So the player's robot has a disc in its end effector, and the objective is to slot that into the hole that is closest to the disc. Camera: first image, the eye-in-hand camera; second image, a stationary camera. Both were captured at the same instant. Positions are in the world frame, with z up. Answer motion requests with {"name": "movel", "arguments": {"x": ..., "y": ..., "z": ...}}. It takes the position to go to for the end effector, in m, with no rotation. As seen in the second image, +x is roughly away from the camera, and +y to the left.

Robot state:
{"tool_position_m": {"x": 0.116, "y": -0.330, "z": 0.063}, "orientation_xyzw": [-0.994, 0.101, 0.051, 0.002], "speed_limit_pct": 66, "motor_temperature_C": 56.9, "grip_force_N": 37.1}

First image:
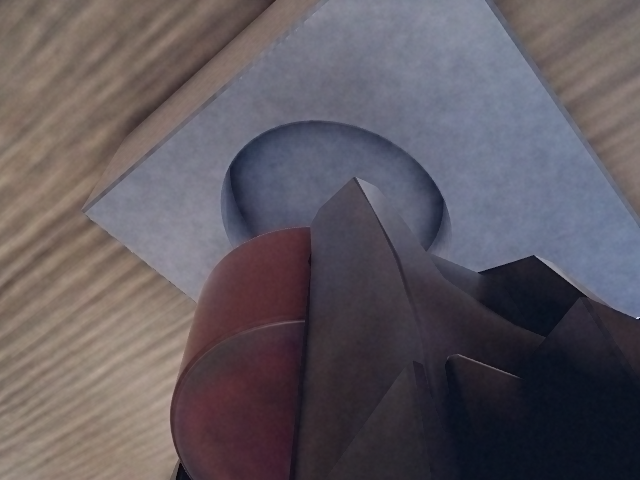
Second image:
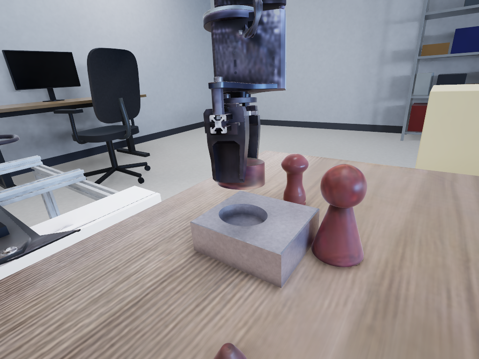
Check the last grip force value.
37.1 N
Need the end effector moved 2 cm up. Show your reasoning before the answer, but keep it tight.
Now at {"x": 0.116, "y": -0.330, "z": 0.063}
Move by {"x": 0.000, "y": 0.000, "z": 0.020}
x: 0.116 + 0.000 = 0.116
y: -0.330 + 0.000 = -0.330
z: 0.063 + 0.020 = 0.083
Final answer: {"name": "movel", "arguments": {"x": 0.116, "y": -0.330, "z": 0.083}}
